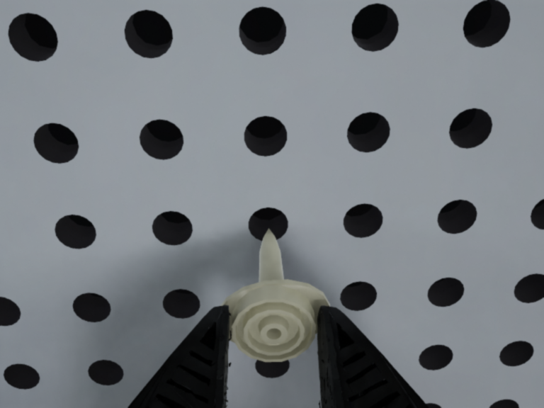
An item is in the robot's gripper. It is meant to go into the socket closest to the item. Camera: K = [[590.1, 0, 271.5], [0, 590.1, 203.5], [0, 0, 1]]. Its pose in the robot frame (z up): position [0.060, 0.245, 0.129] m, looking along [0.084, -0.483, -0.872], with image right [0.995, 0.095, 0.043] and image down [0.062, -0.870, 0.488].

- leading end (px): (268, 228)
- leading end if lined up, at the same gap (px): (268, 227)
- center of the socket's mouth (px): (268, 224)

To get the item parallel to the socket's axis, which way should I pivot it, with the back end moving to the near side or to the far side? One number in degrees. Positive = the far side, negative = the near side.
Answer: -1.3
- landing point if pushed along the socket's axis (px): (268, 225)

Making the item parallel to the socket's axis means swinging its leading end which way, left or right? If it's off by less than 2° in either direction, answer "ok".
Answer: ok

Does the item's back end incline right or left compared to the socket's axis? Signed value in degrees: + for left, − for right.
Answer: 0.7
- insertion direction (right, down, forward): [-0.04, -0.49, 0.87]

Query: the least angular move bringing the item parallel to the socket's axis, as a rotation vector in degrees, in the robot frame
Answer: [-1, 1, 0]

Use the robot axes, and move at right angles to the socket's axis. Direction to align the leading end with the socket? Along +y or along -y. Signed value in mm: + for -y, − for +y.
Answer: -0.2
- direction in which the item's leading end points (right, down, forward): [-0.03, -0.51, 0.86]
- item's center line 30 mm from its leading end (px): (272, 305)

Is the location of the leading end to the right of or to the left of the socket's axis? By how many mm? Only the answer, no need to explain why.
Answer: right, 0.1 mm
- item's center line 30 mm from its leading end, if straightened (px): (274, 302)
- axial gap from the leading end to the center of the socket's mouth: 1.2 mm
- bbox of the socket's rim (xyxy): [248, 207, 288, 241]
